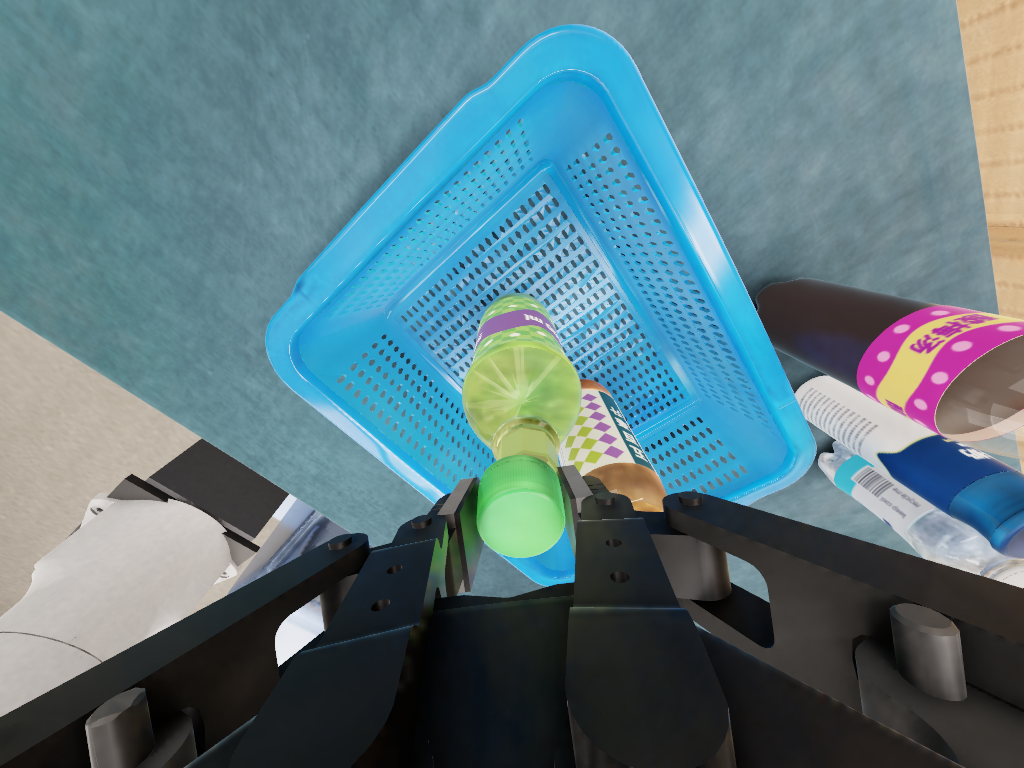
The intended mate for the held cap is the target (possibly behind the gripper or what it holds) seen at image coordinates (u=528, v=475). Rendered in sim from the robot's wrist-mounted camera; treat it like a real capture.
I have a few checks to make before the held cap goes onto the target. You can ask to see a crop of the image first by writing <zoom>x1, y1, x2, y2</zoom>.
<zoom>440, 400, 590, 550</zoom>
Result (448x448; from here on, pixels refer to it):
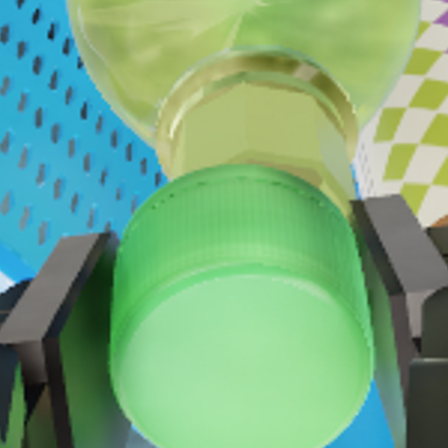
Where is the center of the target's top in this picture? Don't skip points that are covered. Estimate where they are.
(264, 225)
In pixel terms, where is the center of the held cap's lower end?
(237, 268)
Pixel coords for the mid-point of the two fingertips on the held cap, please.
(241, 310)
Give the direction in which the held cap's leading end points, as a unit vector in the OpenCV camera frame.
[-0.01, -0.32, 0.95]
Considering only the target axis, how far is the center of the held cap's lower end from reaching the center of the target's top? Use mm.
6.6 mm
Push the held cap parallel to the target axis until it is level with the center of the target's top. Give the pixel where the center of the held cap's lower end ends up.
(236, 231)
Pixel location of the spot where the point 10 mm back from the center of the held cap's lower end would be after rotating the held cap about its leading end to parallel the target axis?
(240, 331)
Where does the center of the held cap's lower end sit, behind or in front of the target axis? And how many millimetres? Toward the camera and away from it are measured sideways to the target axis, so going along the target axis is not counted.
0.7 mm behind
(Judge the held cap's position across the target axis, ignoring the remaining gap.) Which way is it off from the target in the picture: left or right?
Left
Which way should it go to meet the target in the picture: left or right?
Right
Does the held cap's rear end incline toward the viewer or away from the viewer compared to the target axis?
Toward
